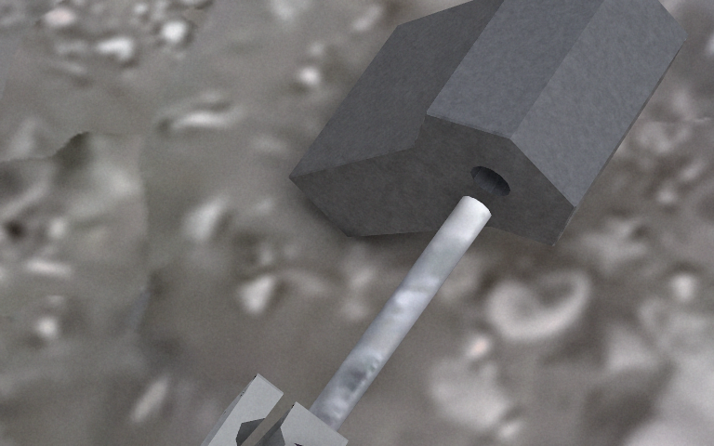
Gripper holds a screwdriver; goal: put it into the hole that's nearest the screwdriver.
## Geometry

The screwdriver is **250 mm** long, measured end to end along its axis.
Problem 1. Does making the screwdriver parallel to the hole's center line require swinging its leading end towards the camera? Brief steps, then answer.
If it were straight, the screwdriver would be seen about 64° from end-on
It's seen about 70° from end-on
Its back end leans 70 - 64 = 6° away from the camera, so its leading end points towards the camera
Answer: No
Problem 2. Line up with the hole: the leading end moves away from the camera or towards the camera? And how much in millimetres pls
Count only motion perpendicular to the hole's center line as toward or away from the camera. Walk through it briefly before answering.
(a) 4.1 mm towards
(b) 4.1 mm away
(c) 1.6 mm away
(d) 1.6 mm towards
Leading end at [476, 207], hole at [490, 181]
Gap along the axis ≈ 8.5 mm
Pushed straight in, it lands at [494, 180]
Its miss has a component of 2.9 px towards the camera
Scale that way ≈ 1.87 px/mm
Offset = 2.9 / 1.87 = 1.6 mm
Answer: c
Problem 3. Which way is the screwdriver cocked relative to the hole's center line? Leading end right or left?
Right
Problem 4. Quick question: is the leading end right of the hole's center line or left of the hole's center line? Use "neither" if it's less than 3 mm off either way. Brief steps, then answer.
Leading end at [476, 207], hole at [490, 181]
Gap along the axis ≈ 8.5 mm
Pushed straight in, it lands at [494, 180]
Its miss has a component of 3.2 px right
Scale that way ≈ 4.15 px/mm
Offset = 3.2 / 4.15 = 0.8 mm
Answer: neither
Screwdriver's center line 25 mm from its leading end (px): [418, 287]
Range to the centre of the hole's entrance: 58.0 cm
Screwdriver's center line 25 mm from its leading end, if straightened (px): [423, 286]
